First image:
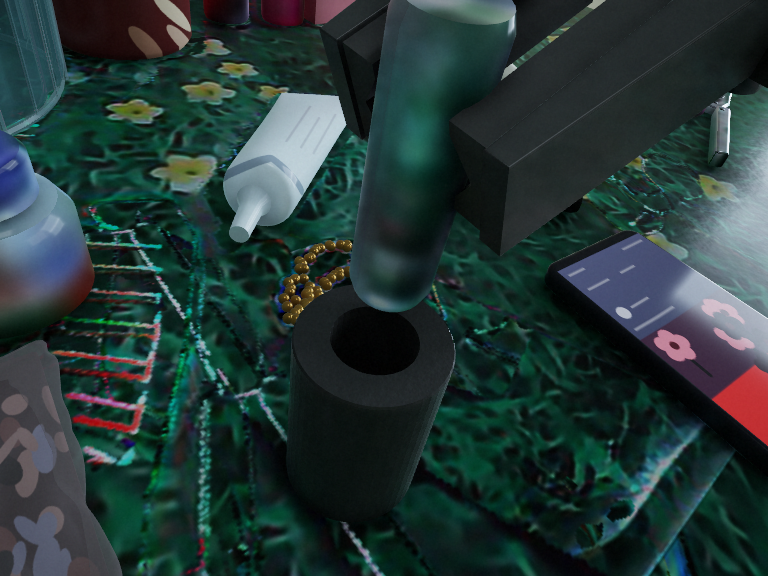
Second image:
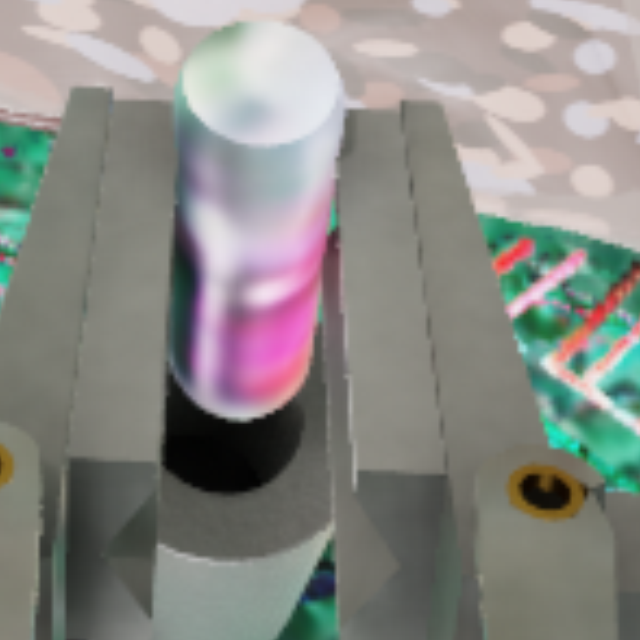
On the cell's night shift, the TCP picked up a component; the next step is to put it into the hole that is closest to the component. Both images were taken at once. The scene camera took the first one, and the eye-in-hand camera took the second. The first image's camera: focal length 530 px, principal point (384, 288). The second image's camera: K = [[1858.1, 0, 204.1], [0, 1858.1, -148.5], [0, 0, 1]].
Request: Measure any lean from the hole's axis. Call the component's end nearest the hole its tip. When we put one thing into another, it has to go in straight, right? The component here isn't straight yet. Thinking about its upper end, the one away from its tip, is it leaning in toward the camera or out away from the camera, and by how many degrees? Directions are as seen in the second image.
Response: Out away from the camera, 3 degrees.
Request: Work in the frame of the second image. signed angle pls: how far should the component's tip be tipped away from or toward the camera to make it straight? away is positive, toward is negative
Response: +3°
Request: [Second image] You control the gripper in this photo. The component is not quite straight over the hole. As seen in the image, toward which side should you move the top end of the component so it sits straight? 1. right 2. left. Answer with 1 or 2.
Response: 1
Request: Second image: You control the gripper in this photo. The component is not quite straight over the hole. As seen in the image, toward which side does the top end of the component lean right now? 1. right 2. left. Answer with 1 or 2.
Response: 2
